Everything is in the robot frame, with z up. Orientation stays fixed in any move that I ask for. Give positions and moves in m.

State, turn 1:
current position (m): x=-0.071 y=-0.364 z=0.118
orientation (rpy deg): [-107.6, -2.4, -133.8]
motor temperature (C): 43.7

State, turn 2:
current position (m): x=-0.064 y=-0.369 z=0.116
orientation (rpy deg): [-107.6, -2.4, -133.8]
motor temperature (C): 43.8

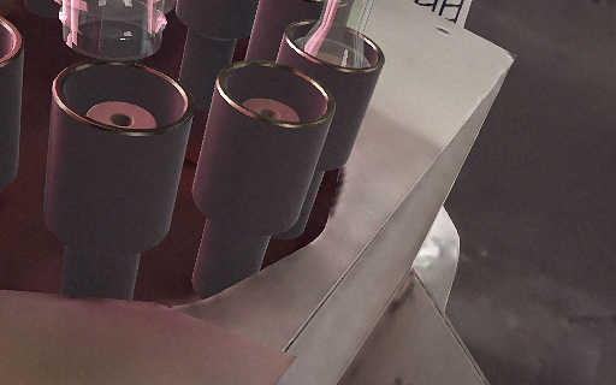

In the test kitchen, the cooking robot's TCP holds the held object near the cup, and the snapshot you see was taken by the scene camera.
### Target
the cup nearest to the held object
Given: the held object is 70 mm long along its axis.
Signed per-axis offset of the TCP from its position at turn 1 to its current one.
x=0.007 y=-0.005 z=-0.002
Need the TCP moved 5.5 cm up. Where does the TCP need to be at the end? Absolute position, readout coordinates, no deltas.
x=-0.064 y=-0.369 z=0.171
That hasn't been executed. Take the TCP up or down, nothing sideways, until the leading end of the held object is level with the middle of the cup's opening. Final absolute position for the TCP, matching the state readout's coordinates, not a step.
x=-0.064 y=-0.369 z=0.099
